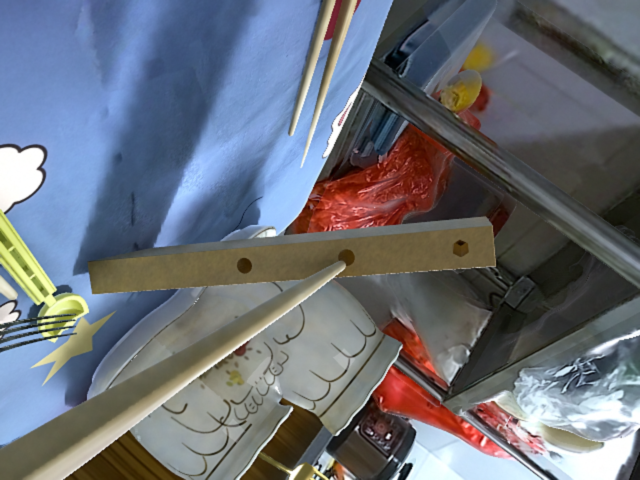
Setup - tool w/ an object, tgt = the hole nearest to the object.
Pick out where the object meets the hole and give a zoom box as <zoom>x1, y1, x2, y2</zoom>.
<zoom>290, 210, 390, 310</zoom>
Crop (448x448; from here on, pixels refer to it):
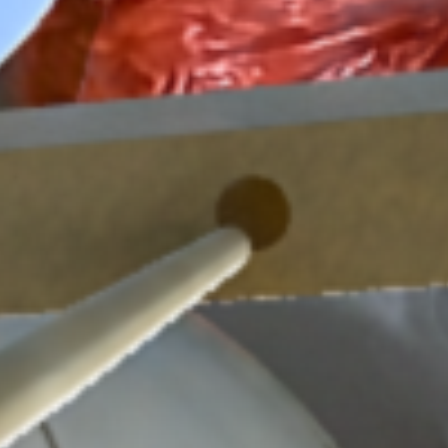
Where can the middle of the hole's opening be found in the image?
(253, 213)
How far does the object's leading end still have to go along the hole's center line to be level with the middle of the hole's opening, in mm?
Hard to tell when looking along the axis: about 0 to 10 mm. A look from the side would help.
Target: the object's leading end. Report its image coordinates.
(233, 244)
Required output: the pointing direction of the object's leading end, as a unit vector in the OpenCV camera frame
[0.31, -0.13, 0.94]
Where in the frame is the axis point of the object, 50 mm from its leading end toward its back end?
(52, 362)
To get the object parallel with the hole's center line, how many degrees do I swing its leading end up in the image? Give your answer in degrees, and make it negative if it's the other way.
-1
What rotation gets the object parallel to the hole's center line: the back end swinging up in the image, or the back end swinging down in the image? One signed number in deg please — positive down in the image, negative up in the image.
-1
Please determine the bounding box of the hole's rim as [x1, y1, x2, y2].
[215, 175, 290, 251]
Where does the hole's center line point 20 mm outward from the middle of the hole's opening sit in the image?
(204, 245)
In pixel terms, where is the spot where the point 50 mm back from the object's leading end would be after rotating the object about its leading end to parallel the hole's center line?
(86, 347)
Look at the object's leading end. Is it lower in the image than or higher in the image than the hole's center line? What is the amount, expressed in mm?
lower, 3.0 mm
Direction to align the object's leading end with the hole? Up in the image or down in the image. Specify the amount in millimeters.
up, 3.0 mm
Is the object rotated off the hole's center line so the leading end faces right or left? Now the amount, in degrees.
right, 3 degrees
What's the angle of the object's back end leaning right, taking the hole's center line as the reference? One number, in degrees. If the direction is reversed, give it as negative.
-3
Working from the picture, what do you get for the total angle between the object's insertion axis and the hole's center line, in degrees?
3 degrees
